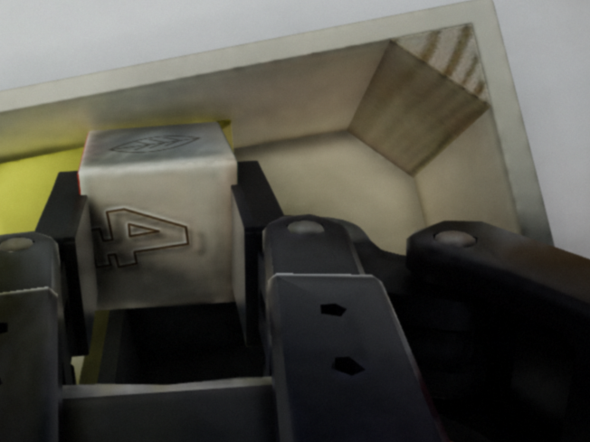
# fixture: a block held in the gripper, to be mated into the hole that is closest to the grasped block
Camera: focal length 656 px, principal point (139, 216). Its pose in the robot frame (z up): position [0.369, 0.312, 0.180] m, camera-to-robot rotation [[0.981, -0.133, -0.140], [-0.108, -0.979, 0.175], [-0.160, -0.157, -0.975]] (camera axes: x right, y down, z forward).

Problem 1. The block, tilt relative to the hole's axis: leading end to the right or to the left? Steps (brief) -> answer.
Leading end at (162, 274)
20 mm back along its center line: (157, 188)
If it were straight, that would be at (142, 191)
The difference has a component of 14.9 px to the right
At about 4.82 px/mm, that's 14.9 / 4.82 = 3.1 mm
Its back end leans asin(3.1 / 20) = 9° that way, so its leading end points to the left
=> left

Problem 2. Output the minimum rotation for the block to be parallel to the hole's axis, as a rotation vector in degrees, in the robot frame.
[2, -5, 7]

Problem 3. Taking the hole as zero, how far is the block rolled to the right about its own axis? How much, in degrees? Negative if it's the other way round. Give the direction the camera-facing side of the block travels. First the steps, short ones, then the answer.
Across its leading end, its midline runs from (95, 278) to (229, 269)
Matched to the hole, that would run from (96, 276) to (230, 271)
So it's rolled about 4° to the right
=> +4

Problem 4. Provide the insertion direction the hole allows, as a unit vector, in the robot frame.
[0.04, -0.83, -0.55]

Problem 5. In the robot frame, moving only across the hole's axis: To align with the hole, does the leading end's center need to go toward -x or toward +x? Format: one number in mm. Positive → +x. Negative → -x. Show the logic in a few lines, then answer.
Move to the right ≈ 4.3 mm, along [0.99, 0.11, -0.09]
Move further from the camera ≈ -16.2 mm, along [-0.14, 0.54, -0.83]
x: 4.3 × 0.99 + -16.2 × -0.14 = 6.5 mm
=> +6.5

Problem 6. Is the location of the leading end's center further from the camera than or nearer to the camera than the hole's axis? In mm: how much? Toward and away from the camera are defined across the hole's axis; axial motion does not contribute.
16.2 mm further

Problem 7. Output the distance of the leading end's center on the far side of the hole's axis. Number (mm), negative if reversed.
+16.2

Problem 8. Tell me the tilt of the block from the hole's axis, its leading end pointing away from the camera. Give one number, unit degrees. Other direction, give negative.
-1
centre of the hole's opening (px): (197, 335)
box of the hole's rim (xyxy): [111, 280, 292, 401]
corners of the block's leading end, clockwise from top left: (99, 250), (221, 242), (240, 303), (91, 313)
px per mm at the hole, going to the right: 5.0
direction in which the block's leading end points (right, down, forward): [0.07, 0.93, 0.37]
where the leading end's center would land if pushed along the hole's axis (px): (168, 299)
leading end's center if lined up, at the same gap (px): (191, 307)
